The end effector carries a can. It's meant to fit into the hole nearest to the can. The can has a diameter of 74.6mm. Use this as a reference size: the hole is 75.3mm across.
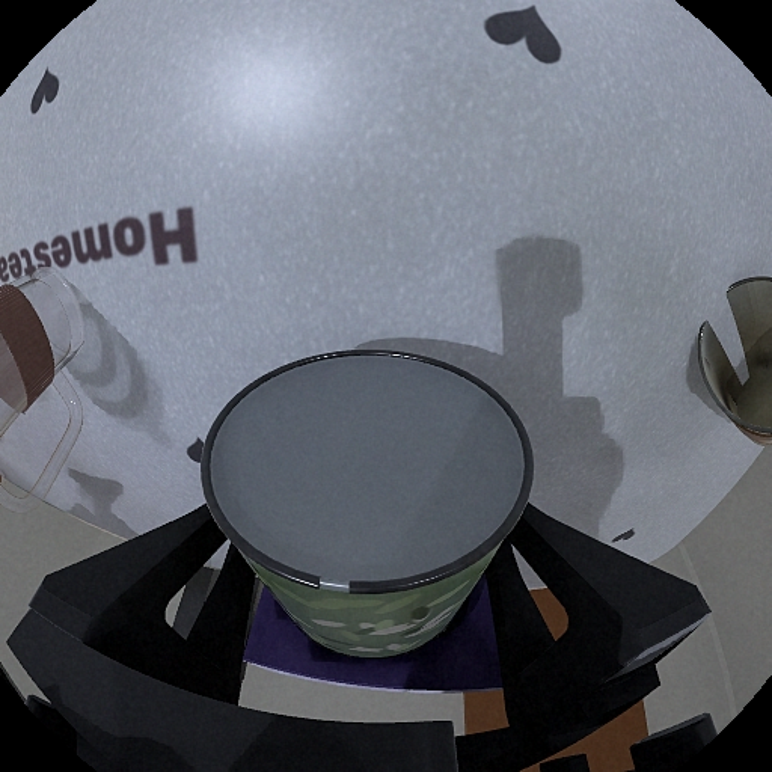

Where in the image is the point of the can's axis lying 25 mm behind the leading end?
[370, 543]

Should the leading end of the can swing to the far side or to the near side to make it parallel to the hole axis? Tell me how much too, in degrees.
1 deg to the far side

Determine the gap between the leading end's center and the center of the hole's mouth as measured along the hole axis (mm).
4.2

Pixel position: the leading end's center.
[371, 571]

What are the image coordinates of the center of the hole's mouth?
[396, 562]

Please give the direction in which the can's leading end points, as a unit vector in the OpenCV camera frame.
[-0.02, 0.82, 0.57]

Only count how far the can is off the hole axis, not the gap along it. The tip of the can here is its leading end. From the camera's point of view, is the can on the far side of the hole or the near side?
The near side

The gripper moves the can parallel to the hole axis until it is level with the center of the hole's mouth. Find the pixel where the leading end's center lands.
[371, 575]

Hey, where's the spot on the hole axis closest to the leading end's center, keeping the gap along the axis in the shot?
[397, 558]

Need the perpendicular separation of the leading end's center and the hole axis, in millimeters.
11.9
